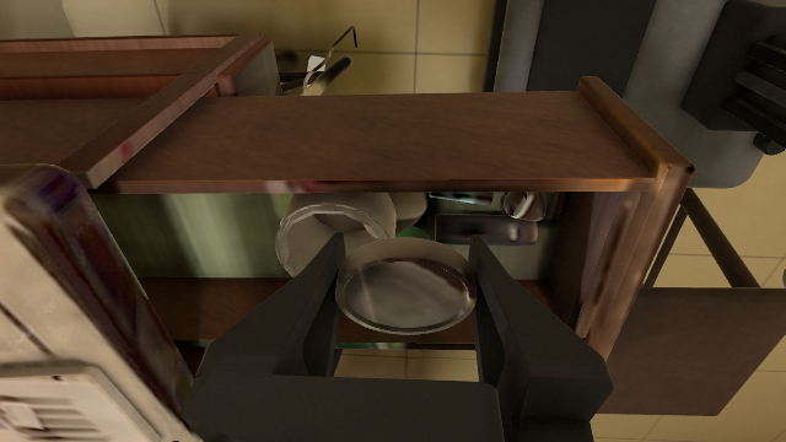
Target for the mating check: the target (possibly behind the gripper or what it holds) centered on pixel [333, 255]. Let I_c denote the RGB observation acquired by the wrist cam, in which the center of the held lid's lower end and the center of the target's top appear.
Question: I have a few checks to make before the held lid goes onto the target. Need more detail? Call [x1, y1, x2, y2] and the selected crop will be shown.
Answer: [240, 52, 630, 442]
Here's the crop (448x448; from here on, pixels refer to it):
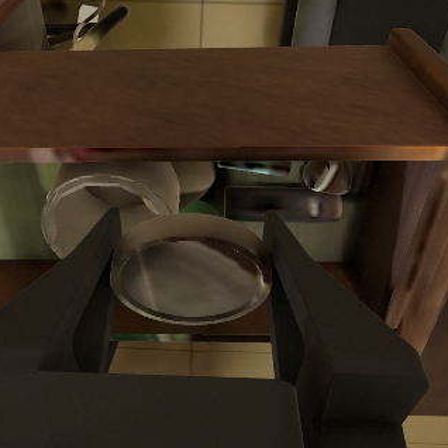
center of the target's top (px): (108,233)
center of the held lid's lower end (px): (190,263)
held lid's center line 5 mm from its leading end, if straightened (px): (190,274)
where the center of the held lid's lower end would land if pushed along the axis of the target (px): (191,236)
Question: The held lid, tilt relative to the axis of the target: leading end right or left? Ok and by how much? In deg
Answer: left, 1°
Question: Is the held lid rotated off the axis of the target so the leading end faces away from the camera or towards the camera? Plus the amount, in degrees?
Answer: towards, 10°
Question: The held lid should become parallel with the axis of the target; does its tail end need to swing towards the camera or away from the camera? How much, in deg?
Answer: towards, 10°
